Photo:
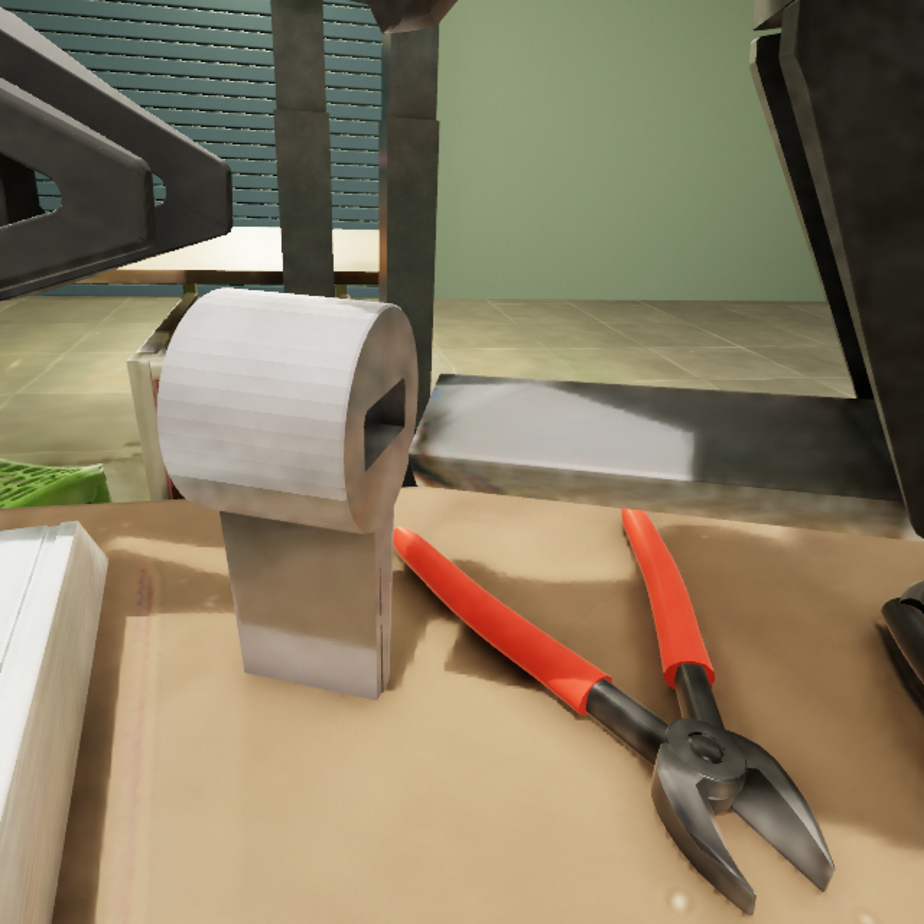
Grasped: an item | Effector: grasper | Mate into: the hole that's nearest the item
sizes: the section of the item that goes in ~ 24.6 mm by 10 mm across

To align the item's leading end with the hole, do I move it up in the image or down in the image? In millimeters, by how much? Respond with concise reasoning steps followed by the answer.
Leading end at (428, 425), hole at (386, 421)
Gap along the axis ≈ 10.0 mm
Pushed straight in, it lands at (383, 420)
Its miss has a component of 0.6 px up in the image
Scale that way ≈ 4.66 px/mm
Offset = 0.6 / 4.66 = 0.1 mm
Answer: 0.1 mm down

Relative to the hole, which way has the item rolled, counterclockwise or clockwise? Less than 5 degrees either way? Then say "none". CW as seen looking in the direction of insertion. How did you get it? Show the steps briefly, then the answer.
Across its leading end, its midline runs from (411, 470) to (443, 385)
Matched to the hole, that would run from (408, 447) to (446, 407)
So it's rolled about 27° counterclockwise
Answer: Counterclockwise

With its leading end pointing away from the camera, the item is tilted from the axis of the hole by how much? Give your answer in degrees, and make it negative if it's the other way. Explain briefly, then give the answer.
If it were straight, the item would be seen about 76° from end-on
It's seen about 71° from end-on
Its rear end leans 76 - 71 = 5° toward the camera, so its leading end points away from the camera
Answer: 5

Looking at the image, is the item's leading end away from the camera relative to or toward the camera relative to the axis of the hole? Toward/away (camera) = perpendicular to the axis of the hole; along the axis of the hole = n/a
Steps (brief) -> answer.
Leading end at (428, 425), hole at (386, 421)
Gap along the axis ≈ 10.0 mm
Pushed straight in, it lands at (383, 420)
Its miss has a component of 3.2 px toward the camera
Scale that way ≈ 1.42 px/mm
Offset = 3.2 / 1.42 = 2.3 mm
Answer: Toward
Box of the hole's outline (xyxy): [363, 375, 405, 473]
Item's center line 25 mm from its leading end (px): (546, 435)
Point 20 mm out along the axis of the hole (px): (476, 432)
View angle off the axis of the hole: 73 degrees
